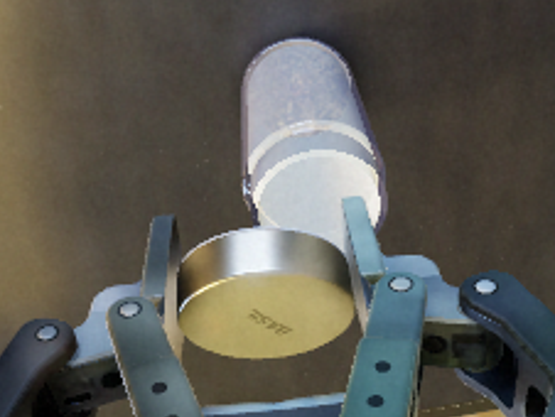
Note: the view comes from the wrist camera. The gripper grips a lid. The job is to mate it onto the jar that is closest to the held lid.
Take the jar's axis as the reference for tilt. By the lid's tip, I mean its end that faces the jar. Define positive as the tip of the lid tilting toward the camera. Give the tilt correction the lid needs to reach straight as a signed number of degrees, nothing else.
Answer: -19
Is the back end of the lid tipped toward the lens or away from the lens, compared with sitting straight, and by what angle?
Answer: Away from the lens, 19°
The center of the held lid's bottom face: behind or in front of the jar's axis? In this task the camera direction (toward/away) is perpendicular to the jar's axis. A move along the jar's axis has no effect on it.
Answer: Behind
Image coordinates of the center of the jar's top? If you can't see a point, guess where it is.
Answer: x=315, y=187
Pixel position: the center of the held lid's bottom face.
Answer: x=263, y=276
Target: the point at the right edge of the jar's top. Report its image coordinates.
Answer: x=385, y=179
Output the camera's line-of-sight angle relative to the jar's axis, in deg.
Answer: 32°
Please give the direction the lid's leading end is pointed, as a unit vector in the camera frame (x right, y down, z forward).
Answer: [-0.12, -0.61, 0.78]
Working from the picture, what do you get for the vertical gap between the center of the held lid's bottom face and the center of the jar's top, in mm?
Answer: 35.9 mm
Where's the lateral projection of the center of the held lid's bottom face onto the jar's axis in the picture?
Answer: x=328, y=259
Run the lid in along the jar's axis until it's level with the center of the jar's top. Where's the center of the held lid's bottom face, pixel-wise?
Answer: x=259, y=202
